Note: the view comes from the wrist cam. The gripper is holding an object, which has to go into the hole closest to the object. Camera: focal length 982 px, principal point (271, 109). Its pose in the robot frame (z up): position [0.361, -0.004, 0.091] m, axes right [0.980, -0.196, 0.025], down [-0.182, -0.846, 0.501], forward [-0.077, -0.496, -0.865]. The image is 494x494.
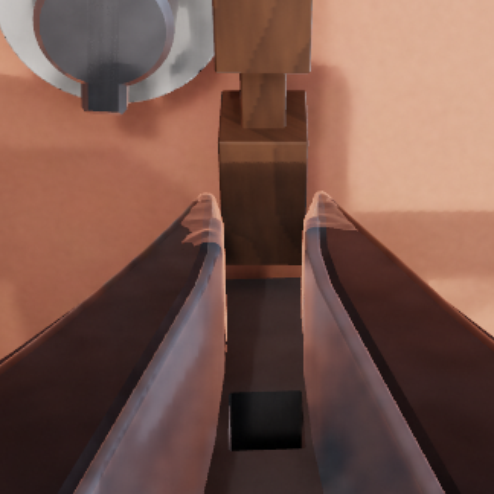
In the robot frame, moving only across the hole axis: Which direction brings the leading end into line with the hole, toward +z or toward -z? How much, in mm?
-z, 2 mm
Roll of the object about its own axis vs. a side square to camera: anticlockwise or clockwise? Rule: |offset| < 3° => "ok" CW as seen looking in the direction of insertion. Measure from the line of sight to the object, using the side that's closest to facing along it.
ok
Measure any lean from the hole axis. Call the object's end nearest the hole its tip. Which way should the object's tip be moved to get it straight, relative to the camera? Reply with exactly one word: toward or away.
toward
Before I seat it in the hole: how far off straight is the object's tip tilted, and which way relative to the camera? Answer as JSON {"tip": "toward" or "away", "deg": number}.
{"tip": "away", "deg": 7}
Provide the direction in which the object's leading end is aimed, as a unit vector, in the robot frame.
[-0.19, -0.97, -0.13]
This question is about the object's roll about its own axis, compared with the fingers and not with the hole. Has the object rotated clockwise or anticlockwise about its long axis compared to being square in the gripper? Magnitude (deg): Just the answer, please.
0°
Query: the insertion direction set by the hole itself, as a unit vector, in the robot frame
[-0.18, -0.98, 0.00]
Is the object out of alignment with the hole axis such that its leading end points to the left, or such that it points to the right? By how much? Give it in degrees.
Left, 1°
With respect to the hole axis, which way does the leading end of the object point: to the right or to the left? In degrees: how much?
Left, 1°
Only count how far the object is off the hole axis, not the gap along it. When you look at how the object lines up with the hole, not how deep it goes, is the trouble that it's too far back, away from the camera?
No
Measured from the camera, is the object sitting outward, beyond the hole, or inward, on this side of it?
Inward
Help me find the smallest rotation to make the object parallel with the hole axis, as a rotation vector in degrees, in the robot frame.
[-7, 1, 1]
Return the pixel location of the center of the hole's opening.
(266, 419)
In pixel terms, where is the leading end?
(263, 237)
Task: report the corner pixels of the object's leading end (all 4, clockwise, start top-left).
(225, 210), (302, 210), (304, 266), (222, 266)
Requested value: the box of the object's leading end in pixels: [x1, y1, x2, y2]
[222, 210, 304, 266]
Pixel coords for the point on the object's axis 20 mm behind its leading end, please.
(263, 111)
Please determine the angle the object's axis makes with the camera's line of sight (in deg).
45°
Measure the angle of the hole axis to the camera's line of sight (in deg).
42°
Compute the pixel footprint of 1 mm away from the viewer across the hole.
5.3
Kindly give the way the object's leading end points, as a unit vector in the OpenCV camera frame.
[0.00, 0.79, 0.61]
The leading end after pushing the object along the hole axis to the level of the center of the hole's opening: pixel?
(267, 428)
